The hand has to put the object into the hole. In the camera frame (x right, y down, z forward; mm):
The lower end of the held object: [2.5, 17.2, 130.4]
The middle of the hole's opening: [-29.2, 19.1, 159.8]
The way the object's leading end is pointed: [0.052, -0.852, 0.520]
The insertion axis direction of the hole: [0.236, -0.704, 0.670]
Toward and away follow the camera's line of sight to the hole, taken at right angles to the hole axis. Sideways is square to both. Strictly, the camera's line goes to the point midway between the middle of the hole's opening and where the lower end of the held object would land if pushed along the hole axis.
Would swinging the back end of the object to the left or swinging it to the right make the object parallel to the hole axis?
left
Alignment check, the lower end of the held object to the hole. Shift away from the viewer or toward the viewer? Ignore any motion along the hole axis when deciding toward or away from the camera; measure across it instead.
away
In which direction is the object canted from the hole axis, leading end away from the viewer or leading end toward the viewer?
toward
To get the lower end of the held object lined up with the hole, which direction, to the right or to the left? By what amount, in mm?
left, 27.8 mm
